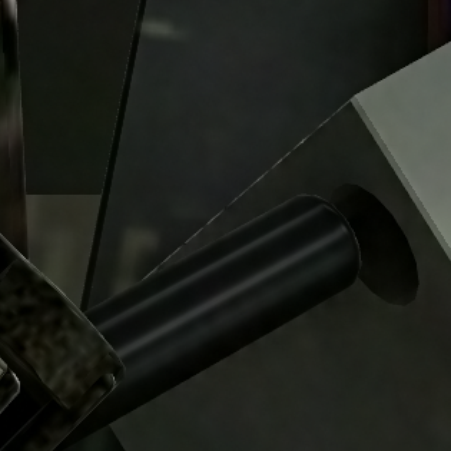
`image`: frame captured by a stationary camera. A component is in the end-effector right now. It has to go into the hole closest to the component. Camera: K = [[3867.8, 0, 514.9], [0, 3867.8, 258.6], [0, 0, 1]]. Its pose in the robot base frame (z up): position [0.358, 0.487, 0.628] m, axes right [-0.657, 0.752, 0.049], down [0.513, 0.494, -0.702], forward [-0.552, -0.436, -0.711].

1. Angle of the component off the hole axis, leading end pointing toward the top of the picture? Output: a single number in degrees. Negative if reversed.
-1
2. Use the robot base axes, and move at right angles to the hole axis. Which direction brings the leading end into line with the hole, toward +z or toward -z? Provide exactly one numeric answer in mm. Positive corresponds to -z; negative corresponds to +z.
2.5
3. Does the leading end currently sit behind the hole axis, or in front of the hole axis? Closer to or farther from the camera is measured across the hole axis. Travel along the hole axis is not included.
In front
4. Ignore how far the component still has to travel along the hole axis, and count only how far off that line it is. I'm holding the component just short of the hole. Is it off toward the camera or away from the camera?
It's off toward the camera.
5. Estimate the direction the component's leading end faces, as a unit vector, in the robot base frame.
[-0.99, 0.11, -0.04]
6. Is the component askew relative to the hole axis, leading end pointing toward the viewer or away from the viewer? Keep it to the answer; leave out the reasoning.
Away
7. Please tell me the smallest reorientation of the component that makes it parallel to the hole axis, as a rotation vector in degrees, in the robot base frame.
[0, 2, -1]
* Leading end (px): (334, 235)
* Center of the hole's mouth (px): (373, 244)
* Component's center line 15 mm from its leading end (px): (220, 299)
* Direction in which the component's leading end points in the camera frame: [0.74, -0.43, 0.52]
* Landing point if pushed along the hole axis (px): (363, 218)
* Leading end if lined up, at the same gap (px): (344, 261)
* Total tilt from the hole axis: 2 degrees
